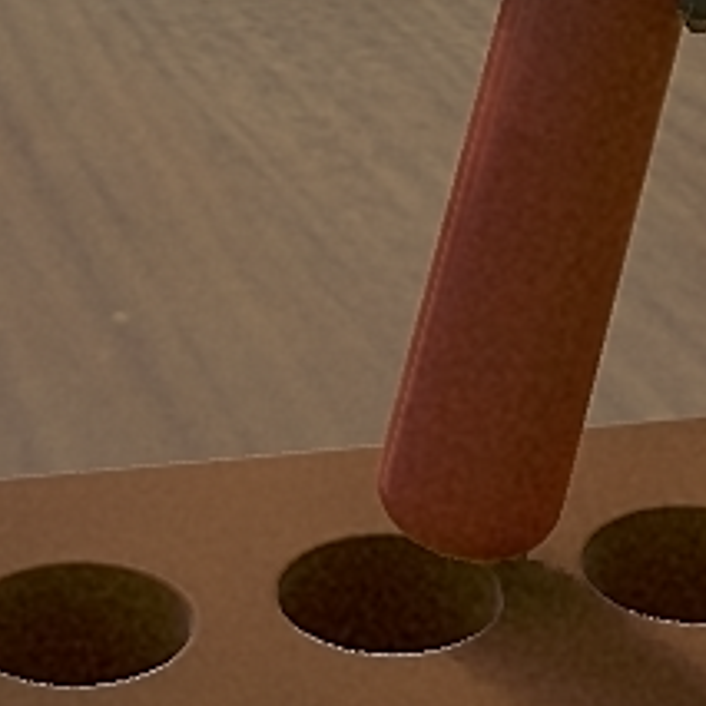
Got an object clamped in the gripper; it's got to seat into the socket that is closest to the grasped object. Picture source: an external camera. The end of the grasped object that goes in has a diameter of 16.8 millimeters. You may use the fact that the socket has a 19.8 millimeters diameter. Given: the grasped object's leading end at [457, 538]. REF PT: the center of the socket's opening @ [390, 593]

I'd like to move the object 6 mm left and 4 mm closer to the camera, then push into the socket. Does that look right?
Not yet. Tilt the object's upper end 10 degrees left, pivoting on its bottom. Then make that move, and push it straight in.
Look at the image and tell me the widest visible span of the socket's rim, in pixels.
223 px
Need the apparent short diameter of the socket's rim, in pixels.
118 px
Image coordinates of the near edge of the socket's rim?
[387, 654]
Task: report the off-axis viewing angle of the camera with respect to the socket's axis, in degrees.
58 degrees
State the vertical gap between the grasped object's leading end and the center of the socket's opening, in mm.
3 mm
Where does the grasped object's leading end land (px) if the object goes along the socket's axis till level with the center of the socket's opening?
[455, 570]
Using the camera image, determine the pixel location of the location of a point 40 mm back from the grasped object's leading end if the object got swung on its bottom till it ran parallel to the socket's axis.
[475, 139]
